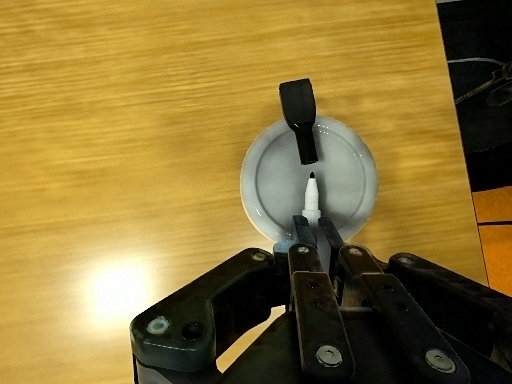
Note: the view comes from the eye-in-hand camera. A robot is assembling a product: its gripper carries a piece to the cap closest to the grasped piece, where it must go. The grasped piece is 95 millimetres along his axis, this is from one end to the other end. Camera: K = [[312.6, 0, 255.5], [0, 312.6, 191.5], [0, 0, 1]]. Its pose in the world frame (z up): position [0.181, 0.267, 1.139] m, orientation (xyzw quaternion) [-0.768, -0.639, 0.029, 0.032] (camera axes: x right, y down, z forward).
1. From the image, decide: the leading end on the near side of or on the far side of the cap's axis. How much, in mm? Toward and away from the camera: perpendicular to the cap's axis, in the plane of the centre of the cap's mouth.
Can't tell exactly from this view: somewhere between 18.0 mm to the near side and 0.0 mm. A closer look or another angle would help.

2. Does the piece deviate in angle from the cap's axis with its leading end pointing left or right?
right

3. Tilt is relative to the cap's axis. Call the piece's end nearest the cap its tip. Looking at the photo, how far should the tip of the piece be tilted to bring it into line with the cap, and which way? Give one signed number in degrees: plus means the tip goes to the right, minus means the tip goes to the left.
-12°

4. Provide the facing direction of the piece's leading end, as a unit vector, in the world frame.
[-0.98, 0.21, 0.05]

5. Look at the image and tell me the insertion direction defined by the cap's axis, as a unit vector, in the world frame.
[-1.00, 0.00, 0.01]

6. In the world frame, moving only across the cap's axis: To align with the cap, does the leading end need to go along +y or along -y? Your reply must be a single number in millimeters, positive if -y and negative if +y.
-0.5
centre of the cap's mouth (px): [309, 163]
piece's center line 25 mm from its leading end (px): [311, 217]
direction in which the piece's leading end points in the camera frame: [0.03, -1.00, 0.04]
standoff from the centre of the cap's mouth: 5.3 mm
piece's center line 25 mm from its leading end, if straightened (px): [321, 216]
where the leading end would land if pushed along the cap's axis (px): [310, 161]
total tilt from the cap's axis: 12°
